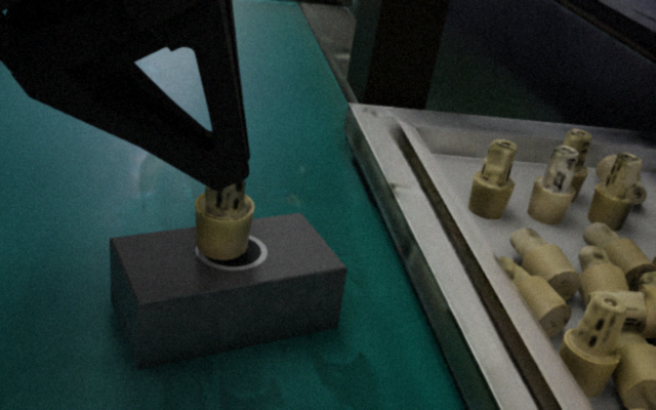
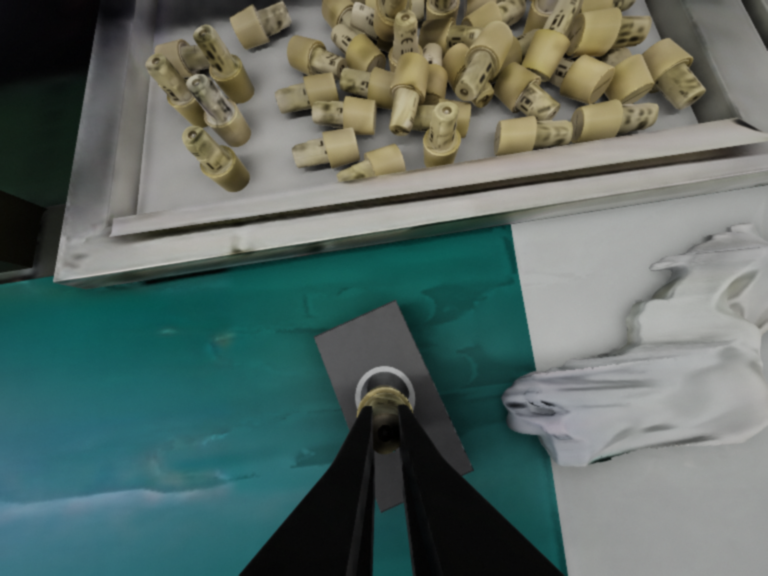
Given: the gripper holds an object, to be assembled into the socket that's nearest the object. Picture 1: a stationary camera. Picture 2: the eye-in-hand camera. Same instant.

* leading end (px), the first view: (221, 244)
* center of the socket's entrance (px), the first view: (231, 250)
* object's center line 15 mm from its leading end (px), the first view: (224, 213)
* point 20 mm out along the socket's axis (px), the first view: (234, 206)
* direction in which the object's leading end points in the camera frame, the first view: [-0.14, 0.82, 0.55]
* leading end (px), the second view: (384, 407)
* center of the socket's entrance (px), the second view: (384, 397)
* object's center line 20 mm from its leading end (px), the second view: (385, 417)
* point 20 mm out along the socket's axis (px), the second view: (381, 406)
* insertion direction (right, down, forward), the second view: [0.08, 0.19, 0.98]
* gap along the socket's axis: 2.2 mm
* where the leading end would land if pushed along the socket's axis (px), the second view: (385, 406)
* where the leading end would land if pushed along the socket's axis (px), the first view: (221, 249)
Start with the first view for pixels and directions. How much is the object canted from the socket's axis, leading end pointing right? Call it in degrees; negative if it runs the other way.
0
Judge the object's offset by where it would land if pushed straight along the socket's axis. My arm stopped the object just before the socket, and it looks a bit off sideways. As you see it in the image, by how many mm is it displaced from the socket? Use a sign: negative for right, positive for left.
+4.0 mm
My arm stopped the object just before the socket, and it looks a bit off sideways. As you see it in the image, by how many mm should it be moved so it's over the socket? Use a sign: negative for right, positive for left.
-4.0 mm
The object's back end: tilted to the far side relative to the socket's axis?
no
